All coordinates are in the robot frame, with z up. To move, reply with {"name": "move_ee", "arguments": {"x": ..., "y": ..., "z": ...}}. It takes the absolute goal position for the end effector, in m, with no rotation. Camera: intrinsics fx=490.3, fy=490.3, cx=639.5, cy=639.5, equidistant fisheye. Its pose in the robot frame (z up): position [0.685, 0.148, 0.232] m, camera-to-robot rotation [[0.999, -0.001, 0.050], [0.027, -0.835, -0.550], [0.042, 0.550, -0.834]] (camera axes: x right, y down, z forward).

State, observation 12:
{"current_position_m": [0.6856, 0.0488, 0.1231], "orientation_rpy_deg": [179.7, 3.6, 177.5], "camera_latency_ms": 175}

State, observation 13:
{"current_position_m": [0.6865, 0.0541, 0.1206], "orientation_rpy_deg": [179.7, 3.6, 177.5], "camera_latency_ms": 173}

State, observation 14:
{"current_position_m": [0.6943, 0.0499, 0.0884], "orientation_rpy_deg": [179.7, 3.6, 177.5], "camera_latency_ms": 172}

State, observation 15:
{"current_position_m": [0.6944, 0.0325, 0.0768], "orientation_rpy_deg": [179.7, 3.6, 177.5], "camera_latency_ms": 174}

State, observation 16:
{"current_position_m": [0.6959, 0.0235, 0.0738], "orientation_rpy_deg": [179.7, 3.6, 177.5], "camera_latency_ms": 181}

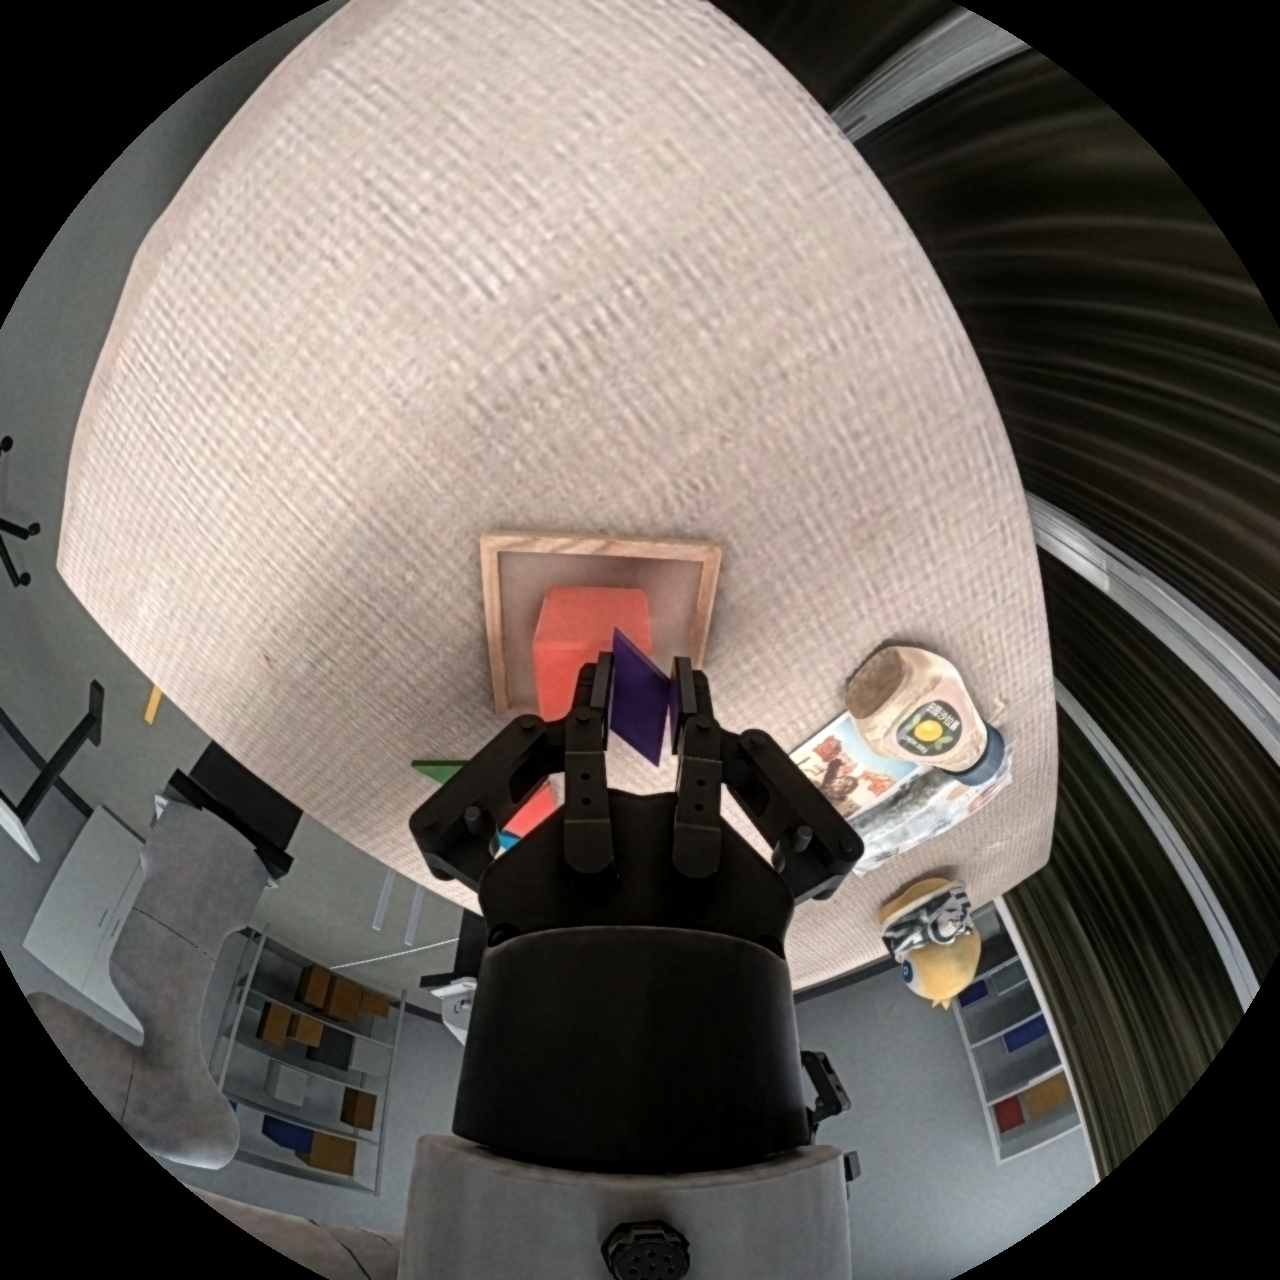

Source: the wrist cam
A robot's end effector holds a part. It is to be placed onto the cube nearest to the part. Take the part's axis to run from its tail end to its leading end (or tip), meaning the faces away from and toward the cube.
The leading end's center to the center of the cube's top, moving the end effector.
{"name": "move_ee", "arguments": {"x": 0.6748, "y": 0.0197, "z": 0.0630}}
